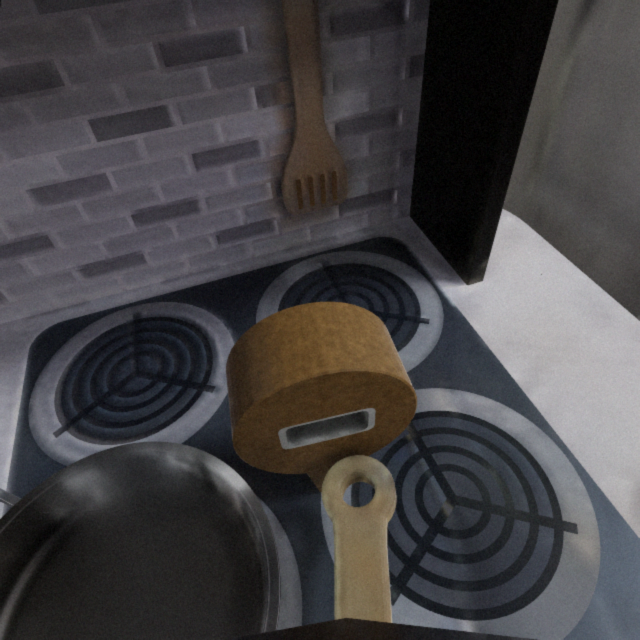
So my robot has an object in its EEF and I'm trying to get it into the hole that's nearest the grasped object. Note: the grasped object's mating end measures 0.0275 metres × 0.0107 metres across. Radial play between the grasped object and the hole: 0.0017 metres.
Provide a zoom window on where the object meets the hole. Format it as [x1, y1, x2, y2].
[160, 270, 520, 630]
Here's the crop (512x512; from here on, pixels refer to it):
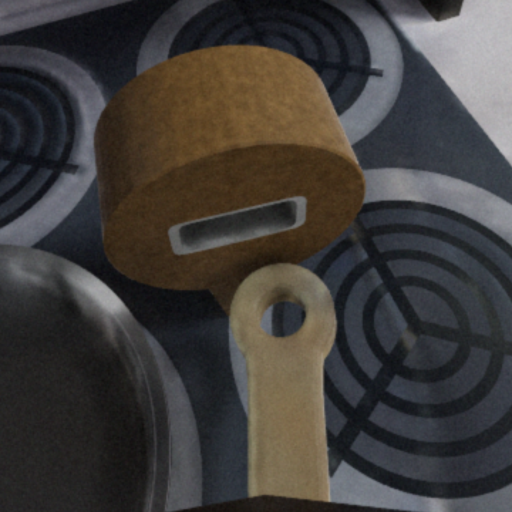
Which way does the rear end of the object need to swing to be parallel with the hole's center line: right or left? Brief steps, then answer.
Leading end at x=281, y=269
50 mm back along its center line: x=288, y=478
If it were straight, that would be at x=343, y=473
The difference has a component of 54.2 px left
At about 4.45 px/mm, that's 54.2 / 4.45 = 12.2 mm
Its rear end leans asin(12.2 / 50) = 14° that way, so its leading end points right
Answer: right
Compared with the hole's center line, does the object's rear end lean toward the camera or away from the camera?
toward
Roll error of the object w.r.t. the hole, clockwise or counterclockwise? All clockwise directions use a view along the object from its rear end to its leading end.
counterclockwise
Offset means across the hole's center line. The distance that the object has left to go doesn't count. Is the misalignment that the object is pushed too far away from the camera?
Yes
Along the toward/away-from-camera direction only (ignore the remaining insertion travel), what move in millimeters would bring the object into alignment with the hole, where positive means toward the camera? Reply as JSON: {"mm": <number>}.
{"mm": 22.0}
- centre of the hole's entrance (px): x=239, y=226
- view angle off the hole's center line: 61°
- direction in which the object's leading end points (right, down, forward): [0.03, -0.72, 0.69]
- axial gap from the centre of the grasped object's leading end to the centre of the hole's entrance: 4.4 mm
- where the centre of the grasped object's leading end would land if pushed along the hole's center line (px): x=277, y=255
